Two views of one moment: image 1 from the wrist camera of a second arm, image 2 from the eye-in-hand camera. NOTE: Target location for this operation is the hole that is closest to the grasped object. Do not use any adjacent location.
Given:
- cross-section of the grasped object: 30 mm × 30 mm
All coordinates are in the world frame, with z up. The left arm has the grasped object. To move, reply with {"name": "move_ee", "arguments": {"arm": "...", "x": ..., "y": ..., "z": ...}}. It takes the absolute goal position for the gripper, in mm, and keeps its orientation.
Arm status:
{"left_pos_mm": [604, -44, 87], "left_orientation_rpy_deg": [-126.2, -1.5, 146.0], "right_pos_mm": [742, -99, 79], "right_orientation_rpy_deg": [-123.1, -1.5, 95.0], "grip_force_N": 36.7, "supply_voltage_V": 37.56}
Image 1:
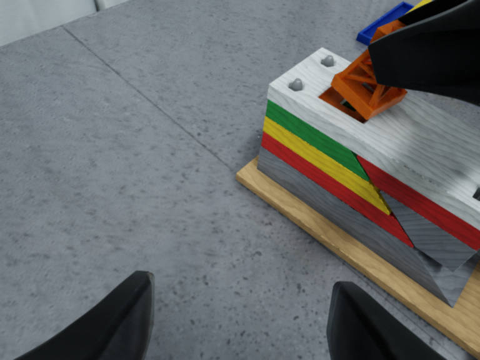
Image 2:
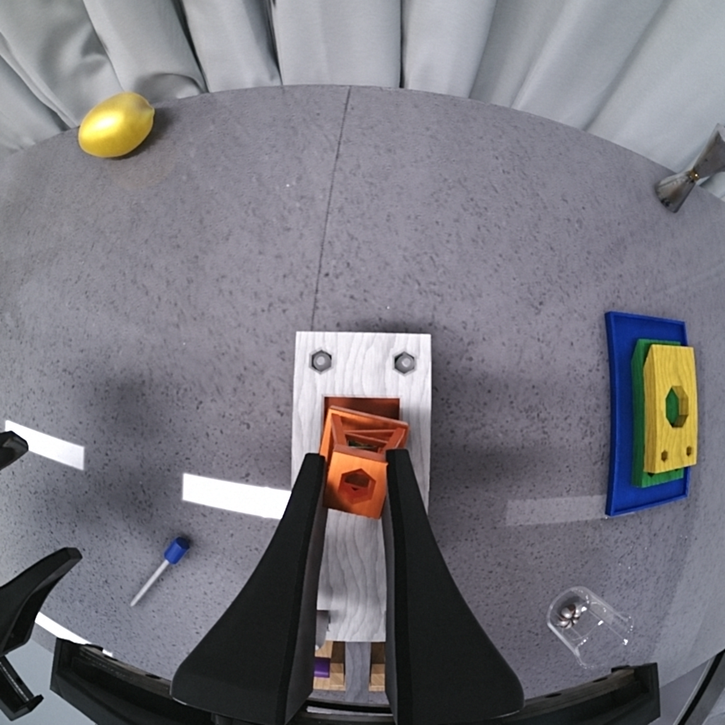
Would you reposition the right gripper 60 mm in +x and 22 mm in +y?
{"name": "move_ee", "arguments": {"arm": "right", "x": 802, "y": -77, "z": 79}}
